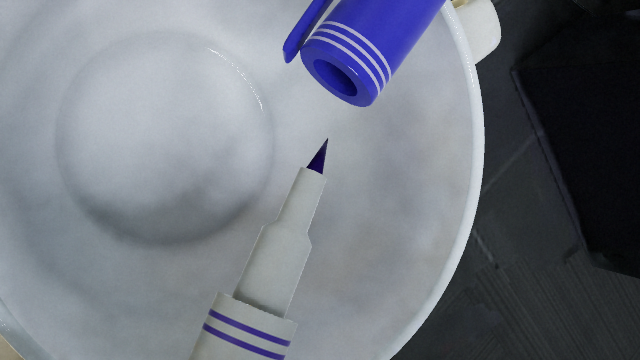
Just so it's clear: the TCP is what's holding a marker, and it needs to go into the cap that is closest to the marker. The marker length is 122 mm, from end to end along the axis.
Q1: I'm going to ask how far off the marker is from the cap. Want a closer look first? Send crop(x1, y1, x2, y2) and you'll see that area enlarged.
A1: crop(160, 40, 470, 350)
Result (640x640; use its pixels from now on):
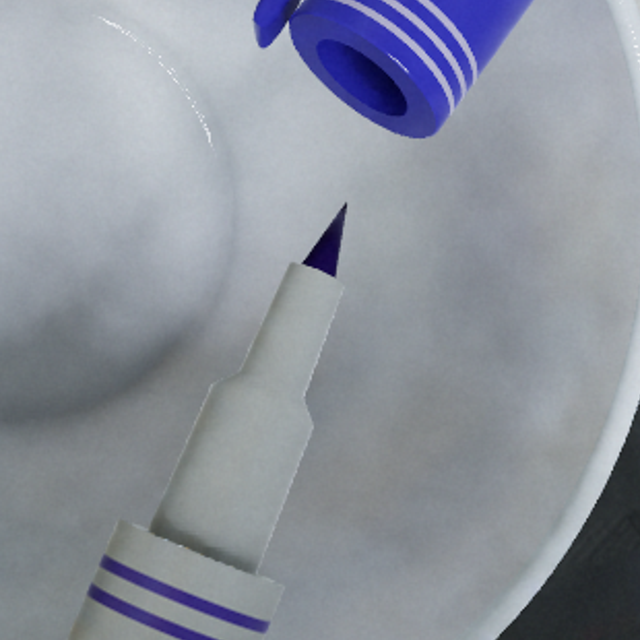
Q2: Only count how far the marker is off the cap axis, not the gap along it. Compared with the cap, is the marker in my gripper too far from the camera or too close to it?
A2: It's too close to the camera.
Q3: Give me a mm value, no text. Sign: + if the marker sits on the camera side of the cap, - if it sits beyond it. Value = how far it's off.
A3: 3
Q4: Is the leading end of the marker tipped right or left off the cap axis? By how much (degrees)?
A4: Left, 14°
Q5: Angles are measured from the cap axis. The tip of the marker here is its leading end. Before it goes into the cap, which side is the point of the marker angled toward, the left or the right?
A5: It's angled toward the left.
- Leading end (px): (348, 198)
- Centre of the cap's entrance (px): (361, 78)
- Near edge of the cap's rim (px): (373, 61)
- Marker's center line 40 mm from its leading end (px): (179, 606)
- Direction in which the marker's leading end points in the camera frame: [0.37, -0.91, 0.20]
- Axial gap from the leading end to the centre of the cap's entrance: 11 mm
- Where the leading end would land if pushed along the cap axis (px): (416, 108)
